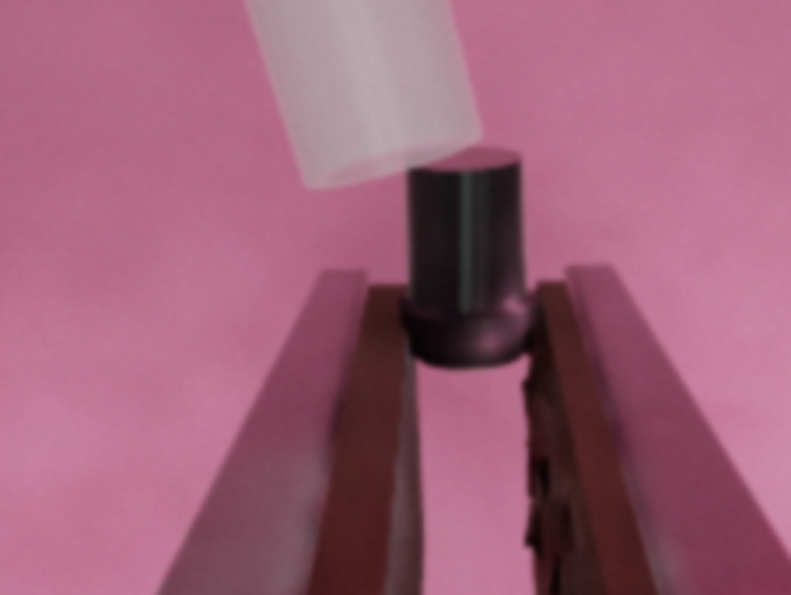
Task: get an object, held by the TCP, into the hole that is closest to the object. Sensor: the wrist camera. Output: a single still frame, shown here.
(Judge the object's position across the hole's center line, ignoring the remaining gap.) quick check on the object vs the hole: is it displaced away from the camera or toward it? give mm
away from the camera, 7 mm

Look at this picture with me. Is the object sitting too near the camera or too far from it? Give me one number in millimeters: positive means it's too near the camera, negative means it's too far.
-7 mm

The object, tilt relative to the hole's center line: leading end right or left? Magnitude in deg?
Right, 13 degrees

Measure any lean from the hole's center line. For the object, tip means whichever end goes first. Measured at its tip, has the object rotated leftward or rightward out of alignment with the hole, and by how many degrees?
Rightward, 13°

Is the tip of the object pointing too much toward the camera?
Yes

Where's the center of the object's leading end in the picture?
[463, 158]

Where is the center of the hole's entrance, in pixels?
[393, 159]

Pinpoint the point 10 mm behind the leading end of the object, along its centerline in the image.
[468, 321]

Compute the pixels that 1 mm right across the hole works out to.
19.4

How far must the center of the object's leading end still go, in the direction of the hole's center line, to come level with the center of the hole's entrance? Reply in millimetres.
2 mm

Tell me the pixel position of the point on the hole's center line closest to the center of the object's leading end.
[403, 194]

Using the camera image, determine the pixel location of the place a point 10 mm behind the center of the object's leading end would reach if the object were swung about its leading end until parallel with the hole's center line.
[505, 318]

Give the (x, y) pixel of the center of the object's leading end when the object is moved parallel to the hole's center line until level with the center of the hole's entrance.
[454, 126]

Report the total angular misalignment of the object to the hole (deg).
14 degrees
